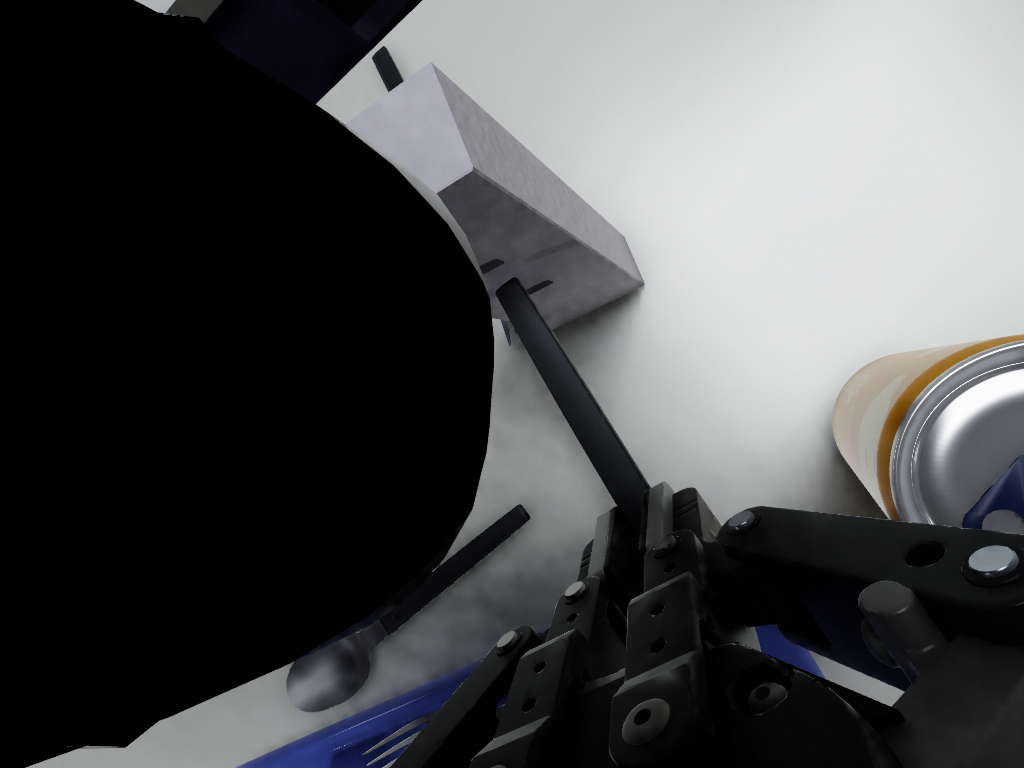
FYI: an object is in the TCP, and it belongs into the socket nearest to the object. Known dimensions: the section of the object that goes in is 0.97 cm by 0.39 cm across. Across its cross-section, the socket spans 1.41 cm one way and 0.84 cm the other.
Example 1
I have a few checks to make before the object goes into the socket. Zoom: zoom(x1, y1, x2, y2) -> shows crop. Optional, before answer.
zoom(420, 240, 580, 400)
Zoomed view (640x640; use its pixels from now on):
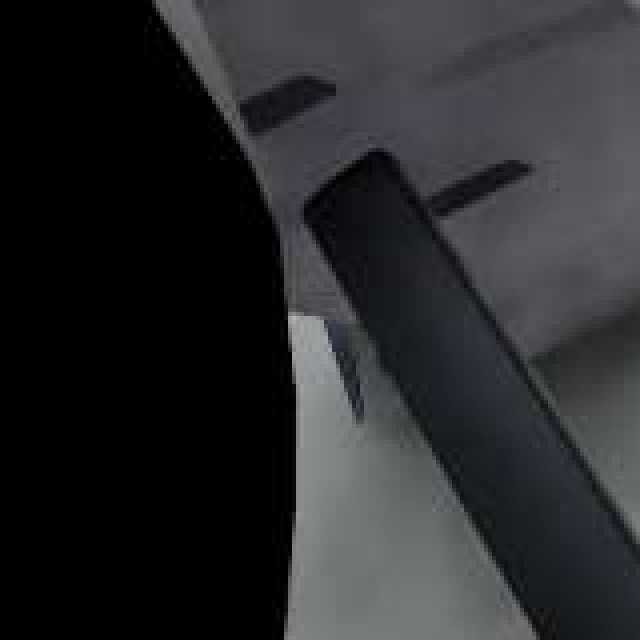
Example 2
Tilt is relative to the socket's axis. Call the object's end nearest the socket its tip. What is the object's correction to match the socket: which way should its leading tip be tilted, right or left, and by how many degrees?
Right, 8 degrees
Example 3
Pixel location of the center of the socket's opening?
x=244, y=122
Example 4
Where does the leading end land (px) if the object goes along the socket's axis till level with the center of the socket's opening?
x=316, y=110
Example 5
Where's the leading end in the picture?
x=341, y=173
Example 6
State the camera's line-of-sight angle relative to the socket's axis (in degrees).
71°
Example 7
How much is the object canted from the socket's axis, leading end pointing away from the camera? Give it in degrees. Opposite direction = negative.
2
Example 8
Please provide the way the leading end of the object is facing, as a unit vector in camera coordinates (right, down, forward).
[-0.49, -0.85, 0.17]
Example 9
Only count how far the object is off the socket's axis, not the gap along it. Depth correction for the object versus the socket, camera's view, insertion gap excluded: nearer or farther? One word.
nearer
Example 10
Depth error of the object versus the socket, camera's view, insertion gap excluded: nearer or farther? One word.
farther
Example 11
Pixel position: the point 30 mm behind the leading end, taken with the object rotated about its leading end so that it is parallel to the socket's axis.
x=483, y=527
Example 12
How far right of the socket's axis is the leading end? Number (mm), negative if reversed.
5
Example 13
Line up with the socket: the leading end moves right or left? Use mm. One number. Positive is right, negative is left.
-5
